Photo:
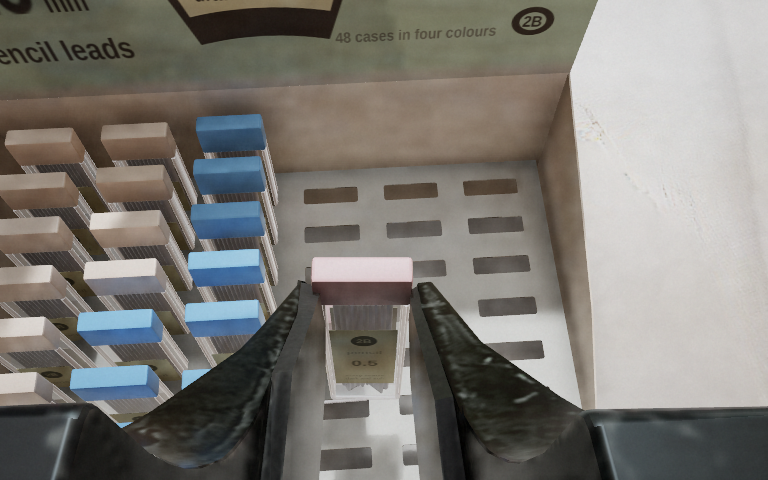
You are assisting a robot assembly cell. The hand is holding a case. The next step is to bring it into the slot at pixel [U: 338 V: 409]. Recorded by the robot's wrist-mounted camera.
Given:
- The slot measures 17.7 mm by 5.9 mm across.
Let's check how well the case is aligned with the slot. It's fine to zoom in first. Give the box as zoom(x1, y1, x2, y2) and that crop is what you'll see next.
zoom(280, 250, 480, 450)
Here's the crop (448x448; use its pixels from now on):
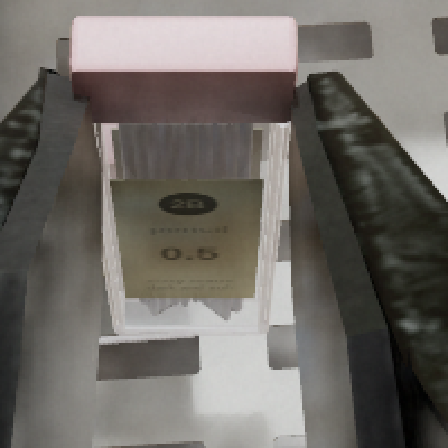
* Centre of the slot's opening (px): (130, 356)
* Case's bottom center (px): (191, 313)
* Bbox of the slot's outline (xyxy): [60, 330, 200, 381]
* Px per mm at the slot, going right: 7.9

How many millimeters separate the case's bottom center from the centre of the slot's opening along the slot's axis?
Hard to tell from nearly end-on: about 9 to 33 mm. A look from the side would help.
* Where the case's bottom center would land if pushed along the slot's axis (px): (194, 354)

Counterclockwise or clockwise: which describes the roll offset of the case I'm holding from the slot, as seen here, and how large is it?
Clockwise, 3°.

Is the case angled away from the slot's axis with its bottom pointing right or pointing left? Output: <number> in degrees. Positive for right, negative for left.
-1

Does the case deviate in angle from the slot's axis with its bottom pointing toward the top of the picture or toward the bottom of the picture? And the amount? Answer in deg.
Down, 1 deg
